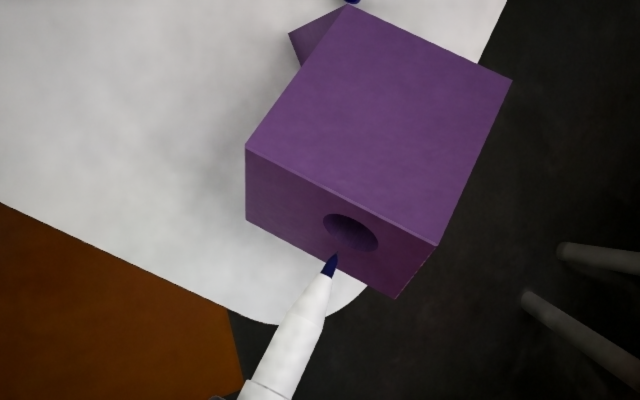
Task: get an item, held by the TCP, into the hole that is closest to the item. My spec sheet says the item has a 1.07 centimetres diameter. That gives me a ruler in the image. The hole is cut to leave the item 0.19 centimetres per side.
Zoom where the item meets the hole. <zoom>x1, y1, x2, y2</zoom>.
<zoom>150, 80, 470, 400</zoom>
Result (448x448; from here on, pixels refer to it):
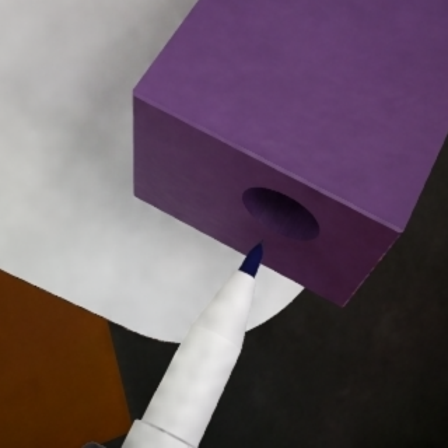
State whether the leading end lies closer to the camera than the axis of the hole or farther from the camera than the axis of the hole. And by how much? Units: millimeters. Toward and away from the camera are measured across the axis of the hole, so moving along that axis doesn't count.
closer, 2.8 mm
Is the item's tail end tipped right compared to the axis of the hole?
yes
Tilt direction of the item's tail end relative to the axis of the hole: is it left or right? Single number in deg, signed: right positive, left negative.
3.0
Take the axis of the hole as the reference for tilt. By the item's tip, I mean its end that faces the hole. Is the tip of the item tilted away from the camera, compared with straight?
No
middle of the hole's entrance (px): (280, 214)
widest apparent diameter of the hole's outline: 86 px
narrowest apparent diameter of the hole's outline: 38 px
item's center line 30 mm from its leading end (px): (179, 412)
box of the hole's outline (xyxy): [242, 187, 319, 240]
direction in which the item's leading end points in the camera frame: [0.43, -0.82, 0.38]
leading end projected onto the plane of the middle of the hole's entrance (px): (281, 206)
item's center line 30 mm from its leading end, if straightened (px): (171, 405)
